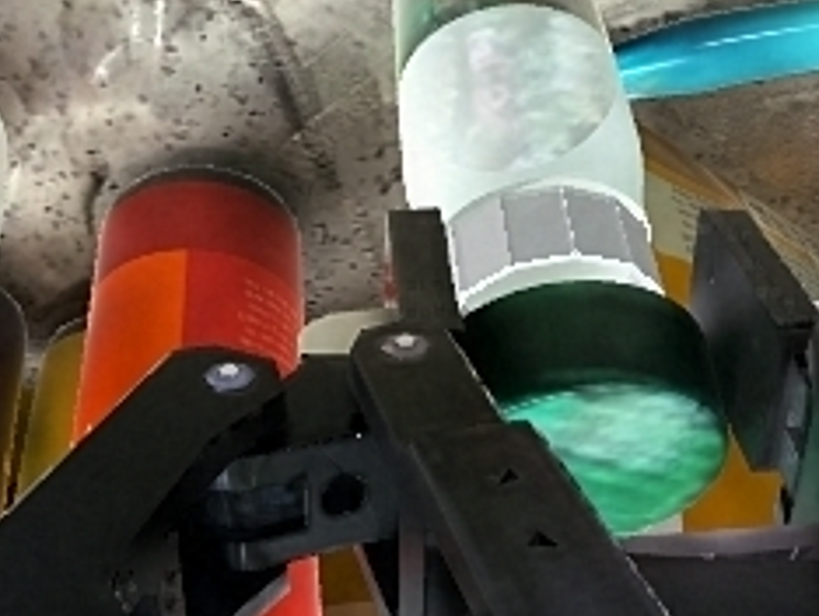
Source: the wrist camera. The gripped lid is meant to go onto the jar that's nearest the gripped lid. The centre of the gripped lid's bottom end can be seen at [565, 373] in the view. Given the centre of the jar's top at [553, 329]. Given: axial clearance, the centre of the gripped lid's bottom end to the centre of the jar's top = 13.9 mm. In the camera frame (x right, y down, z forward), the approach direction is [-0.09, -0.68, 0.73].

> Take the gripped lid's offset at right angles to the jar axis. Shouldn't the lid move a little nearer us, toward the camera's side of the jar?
No
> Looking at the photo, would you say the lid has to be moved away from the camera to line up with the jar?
Yes
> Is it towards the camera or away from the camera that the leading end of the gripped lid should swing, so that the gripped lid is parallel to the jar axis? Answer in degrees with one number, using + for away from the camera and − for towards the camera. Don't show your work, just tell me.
-3
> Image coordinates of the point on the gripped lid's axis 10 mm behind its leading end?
[575, 430]
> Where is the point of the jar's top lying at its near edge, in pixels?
[539, 257]
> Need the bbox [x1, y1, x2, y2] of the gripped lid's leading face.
[421, 277, 705, 454]
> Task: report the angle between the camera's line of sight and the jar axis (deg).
54
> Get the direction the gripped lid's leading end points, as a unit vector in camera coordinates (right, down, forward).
[-0.07, -0.65, 0.76]
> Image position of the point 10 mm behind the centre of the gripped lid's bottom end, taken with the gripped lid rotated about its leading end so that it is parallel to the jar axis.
[577, 431]
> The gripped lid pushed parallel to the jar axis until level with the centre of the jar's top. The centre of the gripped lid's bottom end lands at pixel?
[551, 298]
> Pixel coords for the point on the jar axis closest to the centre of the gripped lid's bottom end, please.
[567, 402]
